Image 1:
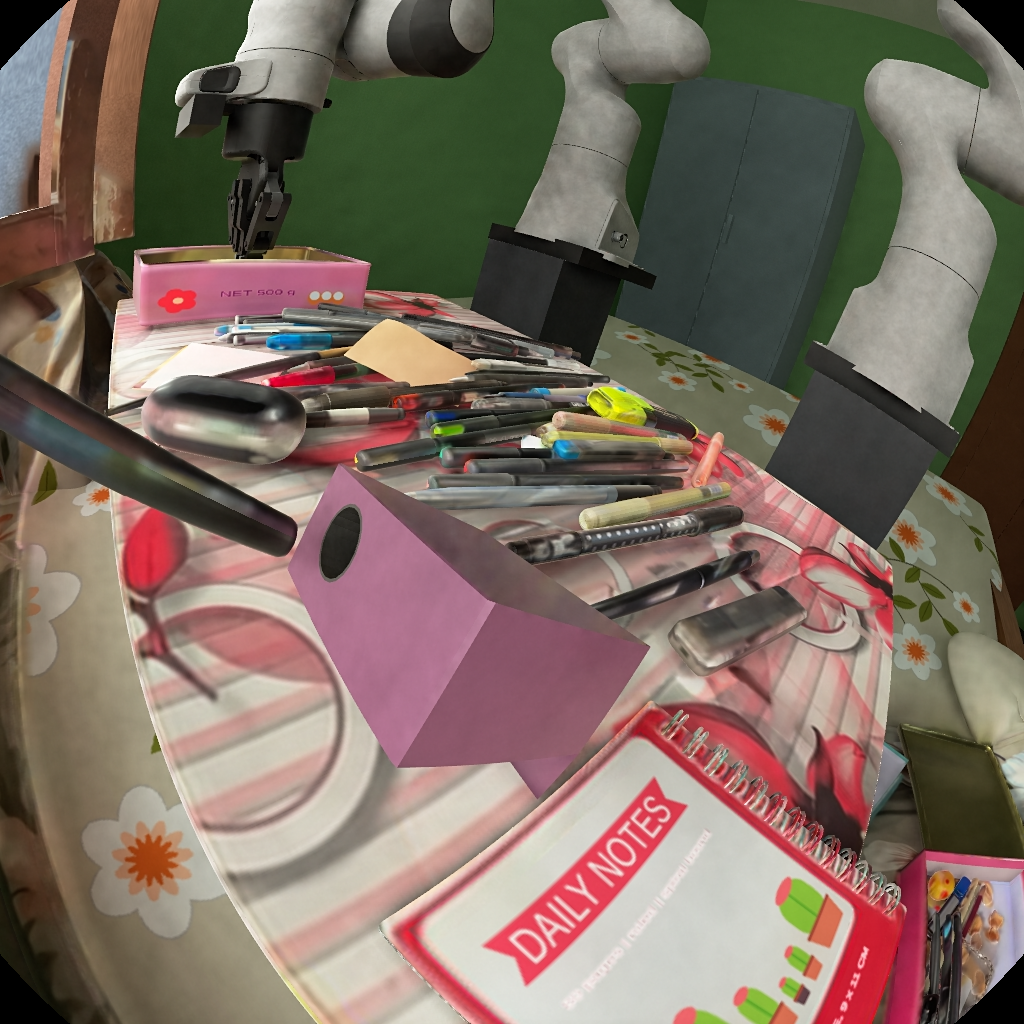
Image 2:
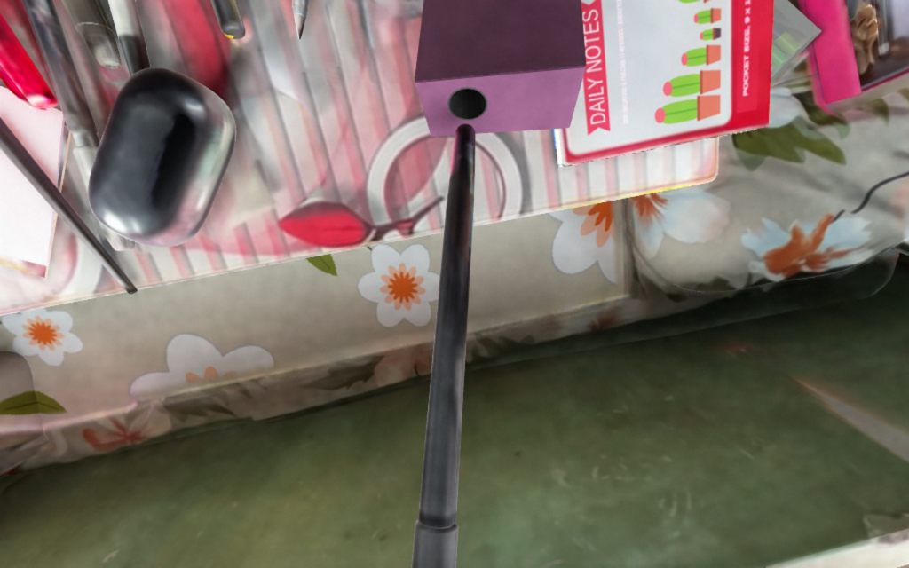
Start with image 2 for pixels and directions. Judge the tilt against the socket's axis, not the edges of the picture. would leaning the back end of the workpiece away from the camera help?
yes

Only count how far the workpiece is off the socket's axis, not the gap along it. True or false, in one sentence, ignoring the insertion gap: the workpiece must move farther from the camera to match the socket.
False, it must not move farther from the camera.
